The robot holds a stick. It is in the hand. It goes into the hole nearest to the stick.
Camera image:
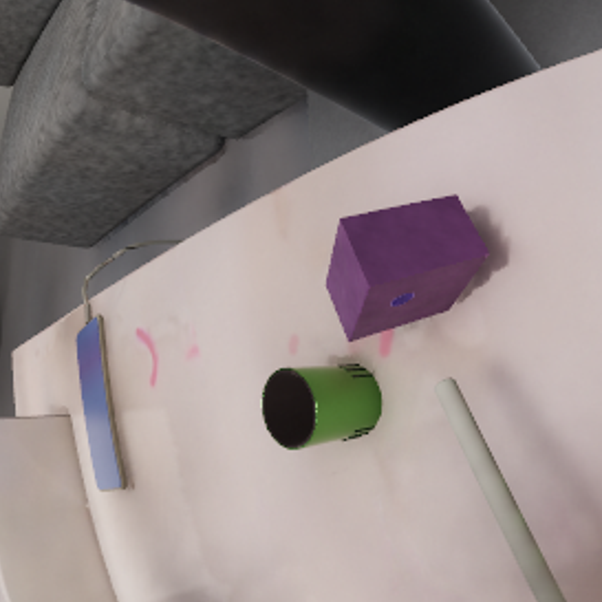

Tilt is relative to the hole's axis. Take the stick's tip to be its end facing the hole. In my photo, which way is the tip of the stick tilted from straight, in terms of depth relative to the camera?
Away from the camera
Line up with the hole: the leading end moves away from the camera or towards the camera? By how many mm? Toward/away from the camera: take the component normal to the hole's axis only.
Hard to tell from this view: somewhere between 0.0 mm and 10.0 mm away. A closer look or another angle would help.
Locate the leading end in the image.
[444, 383]
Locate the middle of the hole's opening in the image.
[402, 299]
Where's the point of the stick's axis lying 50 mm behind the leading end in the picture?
[509, 517]
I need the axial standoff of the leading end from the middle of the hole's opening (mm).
34.2 mm
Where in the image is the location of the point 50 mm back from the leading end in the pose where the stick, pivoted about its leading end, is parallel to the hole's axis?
[508, 516]
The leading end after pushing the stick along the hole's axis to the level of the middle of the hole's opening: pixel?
[403, 297]
